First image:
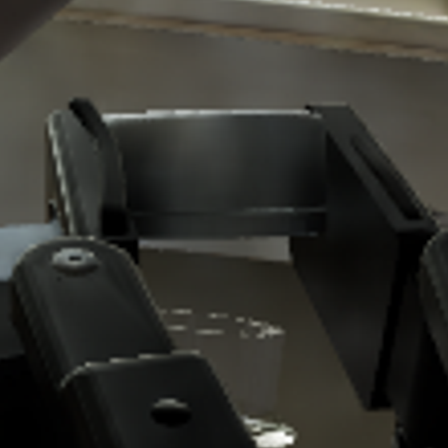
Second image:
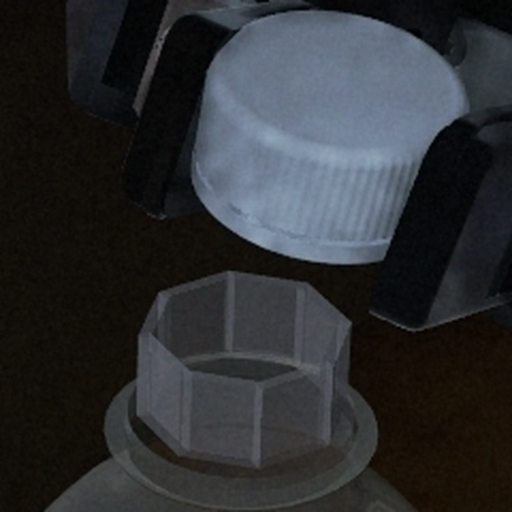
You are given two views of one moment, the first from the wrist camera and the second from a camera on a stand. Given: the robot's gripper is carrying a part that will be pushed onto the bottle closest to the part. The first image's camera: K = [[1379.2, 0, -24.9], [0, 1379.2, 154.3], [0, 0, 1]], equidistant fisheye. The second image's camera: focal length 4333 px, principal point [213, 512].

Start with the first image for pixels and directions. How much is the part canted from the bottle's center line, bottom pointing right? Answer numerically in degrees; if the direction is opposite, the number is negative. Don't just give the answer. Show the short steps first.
Bottom at [210, 231]
10 mm back along its center line: [209, 148]
If it were straight, that would be at [220, 149]
The difference has a component of 10.8 px left
At about 8.26 px/mm, that's 10.8 / 8.26 = 1.3 mm
Its top leans asin(1.3 / 10) = 7° that way, so its bottom points right
Answer: 7
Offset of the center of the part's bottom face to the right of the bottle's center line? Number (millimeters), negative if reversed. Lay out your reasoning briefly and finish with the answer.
Bottom at [210, 231], bottle at [196, 321]
Gap along the axis ≈ 12.3 mm
Pushed straight on, it lands at [197, 332]
Its miss has a component of 2.7 px right
Scale that way ≈ 7.92 px/mm
Offset = 2.7 / 7.92 = 0.3 mm
Answer: 0.3
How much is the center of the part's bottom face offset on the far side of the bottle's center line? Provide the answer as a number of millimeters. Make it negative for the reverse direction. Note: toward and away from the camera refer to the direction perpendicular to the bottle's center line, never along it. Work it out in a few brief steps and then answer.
The first image: bottom at [210, 231], bottle at [196, 321]
The second image: bottom at [320, 185], bottle at [245, 328]
Let g be the gap along the axis, d the offset away from the first image's camera, and s the offset to the right in the first image
s ≈ 0.3 mm
In the first image it looks 10.9 mm out along the axis: 0.99 g + 0.11 d = 10.9
In the second image it looks 7.6 mm across the axis (right is positive): -0.62 d - 0.78 s = 7.6
Solving: g = 12.4 mm, d = -12.6 mm
Answer: -12.6
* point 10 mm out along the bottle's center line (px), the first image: [206, 245]
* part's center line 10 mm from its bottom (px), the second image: [334, 110]
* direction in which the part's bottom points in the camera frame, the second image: [-0.14, 0.76, 0.64]
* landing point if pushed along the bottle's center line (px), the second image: [315, 280]
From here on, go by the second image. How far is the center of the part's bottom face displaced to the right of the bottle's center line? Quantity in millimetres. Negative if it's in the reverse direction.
7.5
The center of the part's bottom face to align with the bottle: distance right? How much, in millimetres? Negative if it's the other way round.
-7.5
